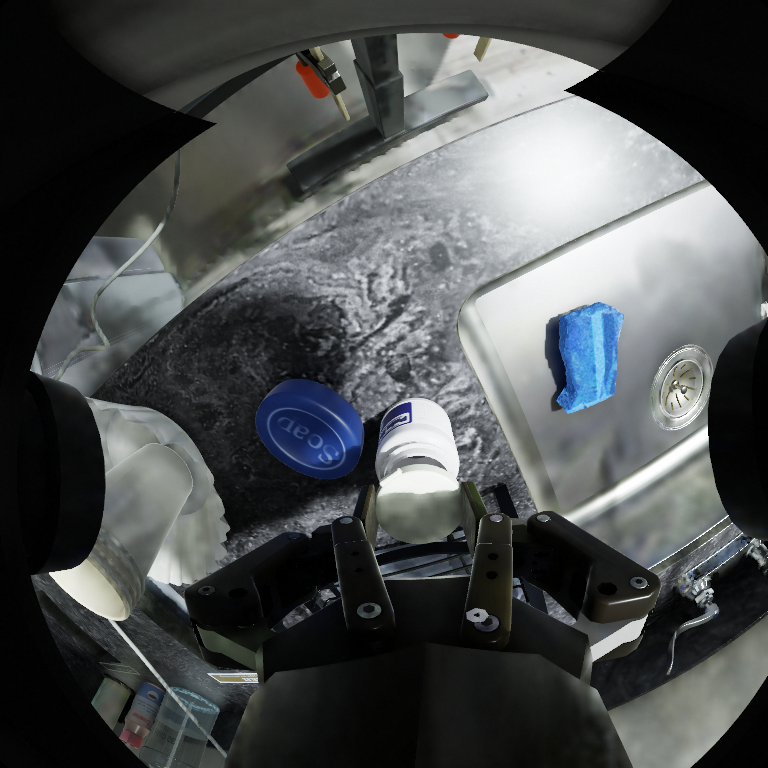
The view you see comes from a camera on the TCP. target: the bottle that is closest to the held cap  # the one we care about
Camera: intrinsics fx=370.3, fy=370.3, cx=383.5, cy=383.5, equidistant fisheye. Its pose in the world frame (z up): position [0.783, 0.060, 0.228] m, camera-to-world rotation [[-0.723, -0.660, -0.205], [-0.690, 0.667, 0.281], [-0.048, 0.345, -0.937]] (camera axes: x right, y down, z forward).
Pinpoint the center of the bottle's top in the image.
(418, 482)
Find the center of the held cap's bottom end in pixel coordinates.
(419, 501)
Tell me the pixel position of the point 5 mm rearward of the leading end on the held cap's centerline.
(419, 507)
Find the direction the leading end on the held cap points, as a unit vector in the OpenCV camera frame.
[0.07, -0.28, 0.96]
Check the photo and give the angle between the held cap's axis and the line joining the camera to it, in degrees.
34°
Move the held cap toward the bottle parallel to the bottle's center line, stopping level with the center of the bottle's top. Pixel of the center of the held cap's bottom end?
(418, 480)
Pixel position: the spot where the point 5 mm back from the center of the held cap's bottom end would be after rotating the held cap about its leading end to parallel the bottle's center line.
(419, 508)
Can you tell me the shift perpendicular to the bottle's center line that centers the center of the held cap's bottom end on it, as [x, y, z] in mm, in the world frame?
[-1.1, 1.3, 0.0]
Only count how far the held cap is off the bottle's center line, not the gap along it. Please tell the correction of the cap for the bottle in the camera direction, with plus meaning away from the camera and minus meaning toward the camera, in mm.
+2 mm
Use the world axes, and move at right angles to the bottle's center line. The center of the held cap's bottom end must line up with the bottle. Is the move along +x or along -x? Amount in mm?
-x, 1 mm
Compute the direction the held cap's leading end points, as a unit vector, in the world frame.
[-0.06, 0.04, -1.00]
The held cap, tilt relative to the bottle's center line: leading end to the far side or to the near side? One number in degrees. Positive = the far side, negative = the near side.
4
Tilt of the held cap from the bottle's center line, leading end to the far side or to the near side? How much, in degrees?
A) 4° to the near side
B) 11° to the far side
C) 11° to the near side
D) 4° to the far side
D
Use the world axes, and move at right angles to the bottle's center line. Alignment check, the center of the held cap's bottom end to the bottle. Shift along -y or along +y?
+y
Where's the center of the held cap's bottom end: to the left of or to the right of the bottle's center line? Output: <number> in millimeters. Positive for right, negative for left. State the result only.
0
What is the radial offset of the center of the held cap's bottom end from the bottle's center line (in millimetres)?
2 mm
